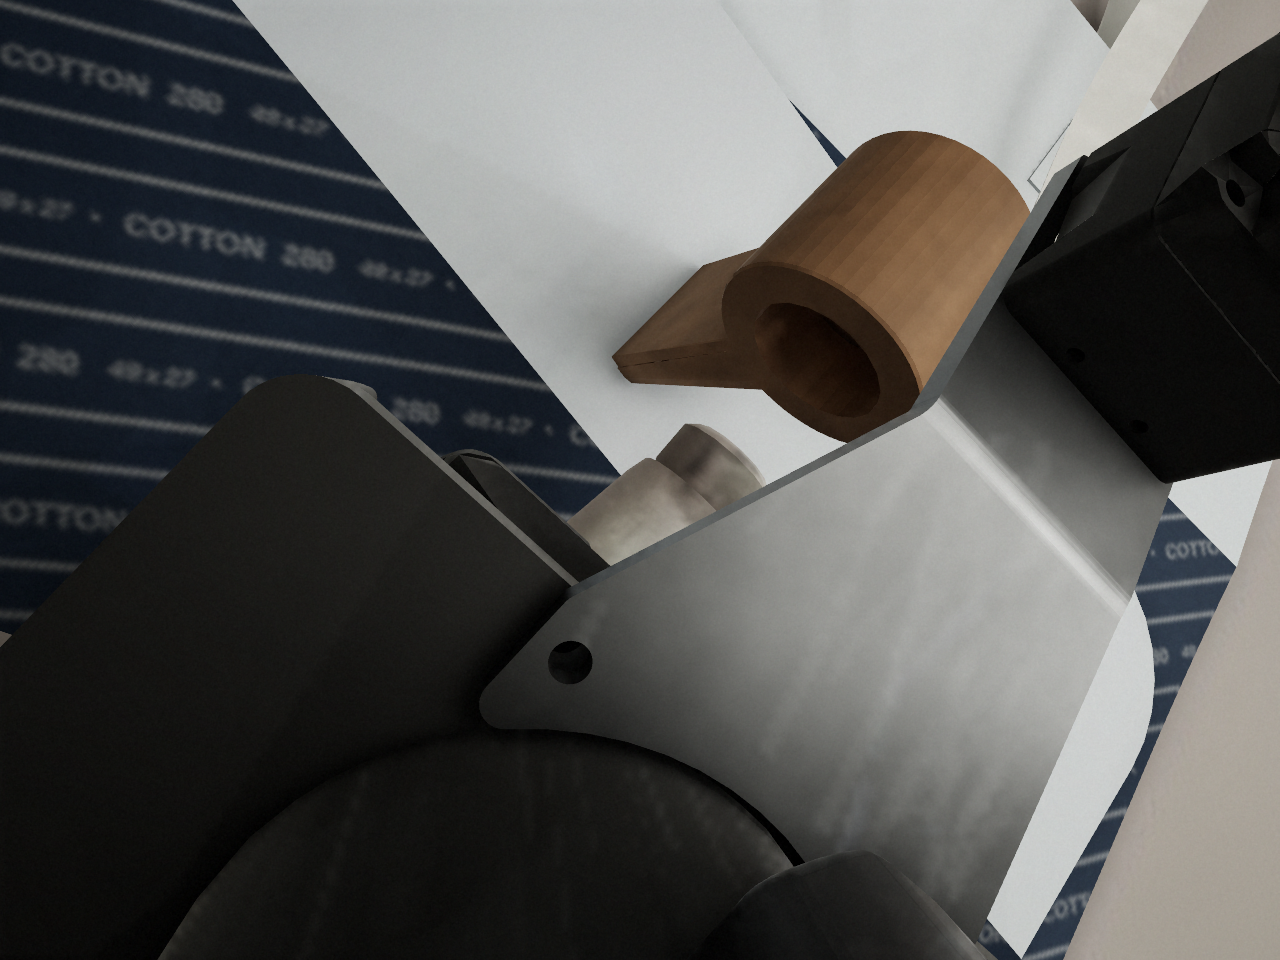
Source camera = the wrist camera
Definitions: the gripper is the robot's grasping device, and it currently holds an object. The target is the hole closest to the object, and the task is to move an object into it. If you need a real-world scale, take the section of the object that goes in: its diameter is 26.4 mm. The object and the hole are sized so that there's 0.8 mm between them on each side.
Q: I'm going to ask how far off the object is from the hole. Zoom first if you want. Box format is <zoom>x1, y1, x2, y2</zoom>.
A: <zoom>600, 220, 1000, 620</zoom>
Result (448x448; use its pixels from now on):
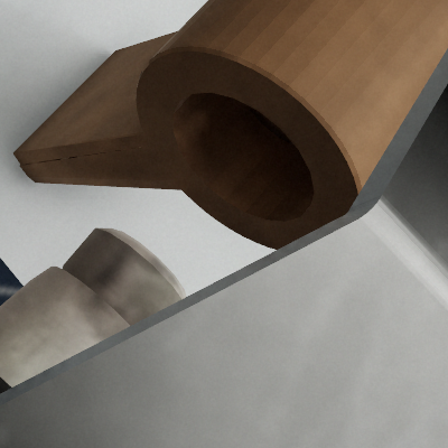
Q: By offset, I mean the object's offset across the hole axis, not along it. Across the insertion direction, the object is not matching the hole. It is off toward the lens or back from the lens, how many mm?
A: Back from the lens, 15 mm.
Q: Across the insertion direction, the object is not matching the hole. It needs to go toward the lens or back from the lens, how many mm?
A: Toward the lens, 15 mm.
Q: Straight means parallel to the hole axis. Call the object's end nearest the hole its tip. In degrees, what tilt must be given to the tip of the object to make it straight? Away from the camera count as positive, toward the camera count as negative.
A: +10°
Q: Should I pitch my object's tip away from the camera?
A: Yes.
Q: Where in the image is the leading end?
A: (147, 264)
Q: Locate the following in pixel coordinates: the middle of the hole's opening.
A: (240, 159)
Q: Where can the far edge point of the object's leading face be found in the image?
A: (138, 275)
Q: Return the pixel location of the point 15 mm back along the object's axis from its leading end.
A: (90, 326)
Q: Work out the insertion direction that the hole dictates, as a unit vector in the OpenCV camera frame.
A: [0.65, -0.70, 0.30]
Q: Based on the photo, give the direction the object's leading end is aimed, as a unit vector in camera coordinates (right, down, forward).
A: [0.68, -0.72, 0.14]
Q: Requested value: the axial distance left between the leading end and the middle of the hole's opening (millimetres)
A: 19 mm
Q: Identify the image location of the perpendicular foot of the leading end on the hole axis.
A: (171, 236)
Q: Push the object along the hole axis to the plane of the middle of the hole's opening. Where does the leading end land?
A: (210, 193)
